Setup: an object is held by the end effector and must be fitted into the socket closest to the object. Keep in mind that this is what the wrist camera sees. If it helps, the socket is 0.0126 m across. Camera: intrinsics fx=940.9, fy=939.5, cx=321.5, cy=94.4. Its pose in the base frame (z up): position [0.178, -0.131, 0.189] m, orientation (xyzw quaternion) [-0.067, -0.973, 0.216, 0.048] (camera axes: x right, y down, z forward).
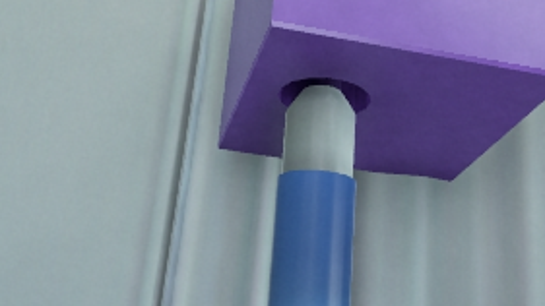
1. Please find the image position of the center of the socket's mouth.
[324, 98]
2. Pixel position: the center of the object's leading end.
[322, 91]
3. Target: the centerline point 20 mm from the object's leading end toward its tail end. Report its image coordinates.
[313, 242]
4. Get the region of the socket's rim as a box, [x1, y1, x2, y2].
[277, 77, 370, 117]
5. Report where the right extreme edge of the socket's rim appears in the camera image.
[370, 101]
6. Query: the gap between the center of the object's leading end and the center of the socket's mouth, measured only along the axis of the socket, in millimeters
2.1 mm
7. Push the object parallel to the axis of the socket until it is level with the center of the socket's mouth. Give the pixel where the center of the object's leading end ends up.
[323, 77]
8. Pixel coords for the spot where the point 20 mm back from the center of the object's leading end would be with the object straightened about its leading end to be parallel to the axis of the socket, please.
[312, 239]
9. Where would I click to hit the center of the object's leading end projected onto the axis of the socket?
[323, 112]
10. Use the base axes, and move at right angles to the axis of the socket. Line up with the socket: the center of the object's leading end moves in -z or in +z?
-z
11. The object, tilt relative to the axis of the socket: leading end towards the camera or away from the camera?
Towards
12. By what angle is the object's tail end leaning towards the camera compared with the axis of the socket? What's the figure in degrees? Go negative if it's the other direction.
-5
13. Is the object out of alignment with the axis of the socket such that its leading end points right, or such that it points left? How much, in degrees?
0°
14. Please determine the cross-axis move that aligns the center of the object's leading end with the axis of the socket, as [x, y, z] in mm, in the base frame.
[-0.6, 0.1, -6.4]
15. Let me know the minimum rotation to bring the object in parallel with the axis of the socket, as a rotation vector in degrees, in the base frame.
[5, -1, -1]
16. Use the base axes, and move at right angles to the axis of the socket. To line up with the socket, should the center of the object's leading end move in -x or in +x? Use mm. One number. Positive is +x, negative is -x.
-0.6
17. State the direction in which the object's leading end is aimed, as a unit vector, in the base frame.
[-0.20, -0.98, 0.09]
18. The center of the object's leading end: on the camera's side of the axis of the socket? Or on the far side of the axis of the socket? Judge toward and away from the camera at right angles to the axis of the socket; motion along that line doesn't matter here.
Camera's side
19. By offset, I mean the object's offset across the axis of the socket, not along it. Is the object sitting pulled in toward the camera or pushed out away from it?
Pulled in toward the camera, 6.4 mm.
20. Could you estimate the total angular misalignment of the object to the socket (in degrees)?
5°
